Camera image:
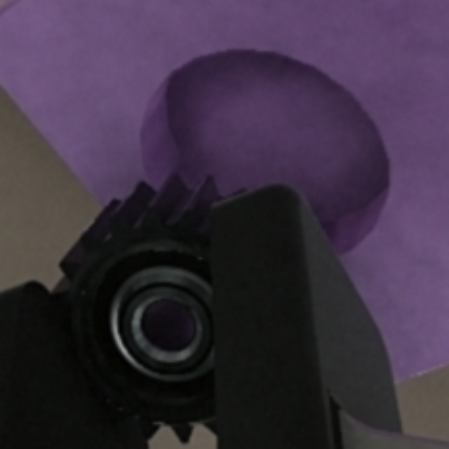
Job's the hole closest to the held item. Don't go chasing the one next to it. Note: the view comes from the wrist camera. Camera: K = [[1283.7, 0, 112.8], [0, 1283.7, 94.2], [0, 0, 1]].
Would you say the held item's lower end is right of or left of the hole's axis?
Left
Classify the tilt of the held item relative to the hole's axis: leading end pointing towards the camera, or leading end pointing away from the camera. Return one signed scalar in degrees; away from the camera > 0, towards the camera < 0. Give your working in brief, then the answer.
If it were straight, the held item would be seen about 42° from end-on
It's seen about 23° from end-on
Its back end leans 42 - 23 = 19° towards the camera, so its leading end points away from the camera
Answer: 19
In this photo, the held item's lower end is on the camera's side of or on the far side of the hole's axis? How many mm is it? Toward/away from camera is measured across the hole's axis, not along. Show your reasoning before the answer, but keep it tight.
Leading end at [192, 280], hole at [260, 163]
Gap along the axis ≈ 5.2 mm
Pushed straight in, it lands at [209, 246]
Its miss has a component of 96.8 px away from the camera
Scale that way ≈ 8.9 px/mm
Offset = 96.8 / 8.9 = 10.9 mm
Answer: Far side, 10.9 mm
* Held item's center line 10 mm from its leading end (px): [169, 323]
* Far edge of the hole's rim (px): [216, 250]
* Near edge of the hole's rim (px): [311, 65]
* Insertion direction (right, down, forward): [0.36, -0.49, 0.80]
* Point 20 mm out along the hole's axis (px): [187, 308]
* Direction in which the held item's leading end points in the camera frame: [0.24, -0.21, 0.95]
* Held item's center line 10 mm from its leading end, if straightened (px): [153, 354]
